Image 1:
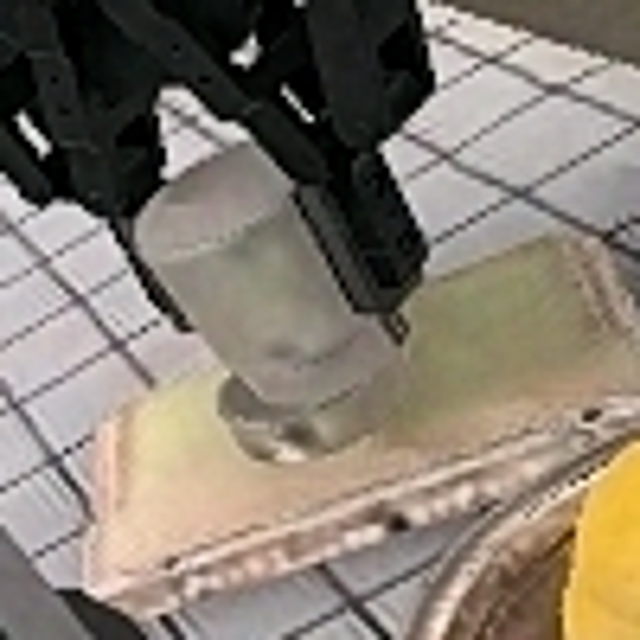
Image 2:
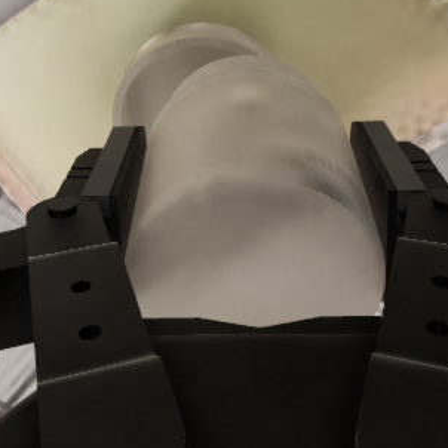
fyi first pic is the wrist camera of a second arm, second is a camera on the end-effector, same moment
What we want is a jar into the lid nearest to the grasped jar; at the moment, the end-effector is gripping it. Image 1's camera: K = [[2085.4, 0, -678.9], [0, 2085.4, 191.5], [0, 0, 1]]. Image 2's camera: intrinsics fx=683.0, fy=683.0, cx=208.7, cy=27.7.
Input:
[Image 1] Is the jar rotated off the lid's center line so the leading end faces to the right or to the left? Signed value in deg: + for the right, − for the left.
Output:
3.2
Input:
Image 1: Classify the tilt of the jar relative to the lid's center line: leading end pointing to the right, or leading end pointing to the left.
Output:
Right
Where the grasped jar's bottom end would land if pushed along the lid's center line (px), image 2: (245, 121)
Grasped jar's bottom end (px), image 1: (329, 350)
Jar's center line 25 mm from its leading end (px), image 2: (249, 190)
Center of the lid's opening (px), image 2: (202, 122)
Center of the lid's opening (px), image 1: (301, 370)
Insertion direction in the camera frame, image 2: [0.02, -0.31, 0.95]
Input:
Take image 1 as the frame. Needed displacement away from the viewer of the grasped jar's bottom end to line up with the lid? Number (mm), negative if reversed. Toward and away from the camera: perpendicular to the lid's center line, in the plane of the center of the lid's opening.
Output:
7.7
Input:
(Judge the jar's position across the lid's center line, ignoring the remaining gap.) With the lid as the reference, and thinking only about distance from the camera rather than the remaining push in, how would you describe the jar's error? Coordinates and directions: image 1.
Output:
Closer to the camera than the target
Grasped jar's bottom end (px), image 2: (246, 130)
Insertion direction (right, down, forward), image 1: [0.57, 0.80, 0.17]
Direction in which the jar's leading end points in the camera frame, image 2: [0.02, -0.38, 0.92]
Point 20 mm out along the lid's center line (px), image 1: (263, 310)
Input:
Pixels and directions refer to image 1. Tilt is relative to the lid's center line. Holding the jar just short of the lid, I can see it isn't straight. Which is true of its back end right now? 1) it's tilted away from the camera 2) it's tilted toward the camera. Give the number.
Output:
2
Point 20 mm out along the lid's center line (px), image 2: (199, 160)
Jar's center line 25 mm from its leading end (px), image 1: (277, 277)
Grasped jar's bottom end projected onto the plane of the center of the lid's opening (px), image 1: (339, 367)
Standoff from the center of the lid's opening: 5.6 mm
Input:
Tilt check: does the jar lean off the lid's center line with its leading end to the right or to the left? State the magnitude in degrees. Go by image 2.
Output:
0.0°
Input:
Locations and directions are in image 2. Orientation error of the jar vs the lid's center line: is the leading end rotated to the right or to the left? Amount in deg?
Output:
0.0°
